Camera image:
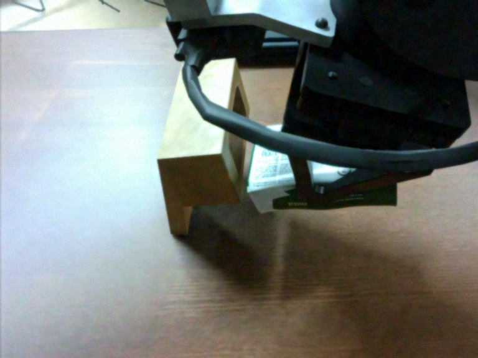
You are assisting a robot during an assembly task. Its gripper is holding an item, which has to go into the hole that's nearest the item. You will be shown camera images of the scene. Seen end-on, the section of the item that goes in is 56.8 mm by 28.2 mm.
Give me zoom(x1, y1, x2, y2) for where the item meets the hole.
zoom(140, 50, 410, 320)
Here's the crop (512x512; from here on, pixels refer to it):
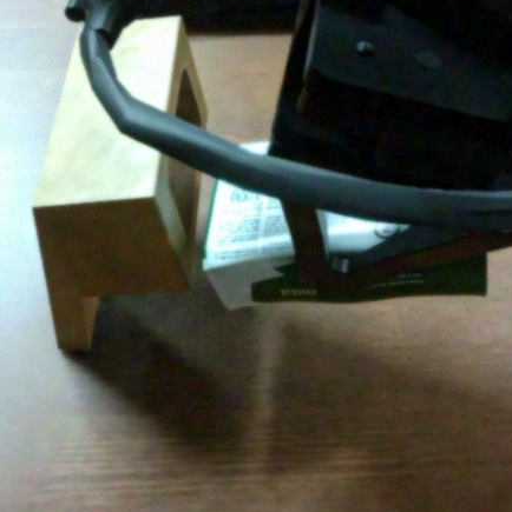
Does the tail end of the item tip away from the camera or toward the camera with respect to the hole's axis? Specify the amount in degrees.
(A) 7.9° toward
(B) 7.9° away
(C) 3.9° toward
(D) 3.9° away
A
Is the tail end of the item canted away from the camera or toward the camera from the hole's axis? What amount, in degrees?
7.9° toward
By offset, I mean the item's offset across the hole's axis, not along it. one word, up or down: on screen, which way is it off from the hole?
down
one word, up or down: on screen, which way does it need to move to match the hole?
up
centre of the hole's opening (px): [185, 147]
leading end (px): [222, 222]
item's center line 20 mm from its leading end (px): [278, 217]
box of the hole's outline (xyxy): [169, 68, 201, 238]
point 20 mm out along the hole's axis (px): [243, 141]
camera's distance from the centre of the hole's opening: 29.2 cm
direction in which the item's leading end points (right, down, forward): [-0.93, 0.07, 0.36]
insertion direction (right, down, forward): [-0.97, 0.07, 0.23]
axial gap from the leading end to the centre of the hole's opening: 10.5 mm
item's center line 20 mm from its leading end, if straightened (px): [280, 217]
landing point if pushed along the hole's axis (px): [193, 224]
